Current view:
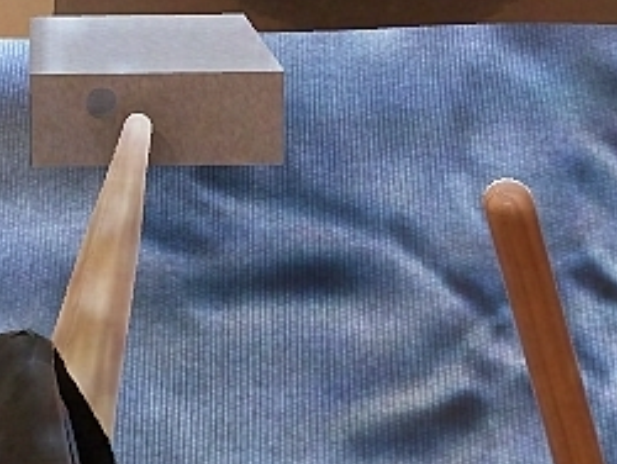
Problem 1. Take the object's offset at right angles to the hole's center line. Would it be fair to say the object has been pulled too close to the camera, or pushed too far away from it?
pushed
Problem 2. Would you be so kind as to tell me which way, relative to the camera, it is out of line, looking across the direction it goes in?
Away from the camera
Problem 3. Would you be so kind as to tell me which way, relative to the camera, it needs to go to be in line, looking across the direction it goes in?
Toward the camera
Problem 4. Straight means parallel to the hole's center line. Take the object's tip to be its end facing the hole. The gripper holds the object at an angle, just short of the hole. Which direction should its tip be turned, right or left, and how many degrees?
Left, 4 degrees
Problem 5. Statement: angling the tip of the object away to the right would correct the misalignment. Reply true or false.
false
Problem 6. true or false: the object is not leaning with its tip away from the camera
false
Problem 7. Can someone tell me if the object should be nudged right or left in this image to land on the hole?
It should be nudged left.
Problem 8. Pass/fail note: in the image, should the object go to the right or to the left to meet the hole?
To the left
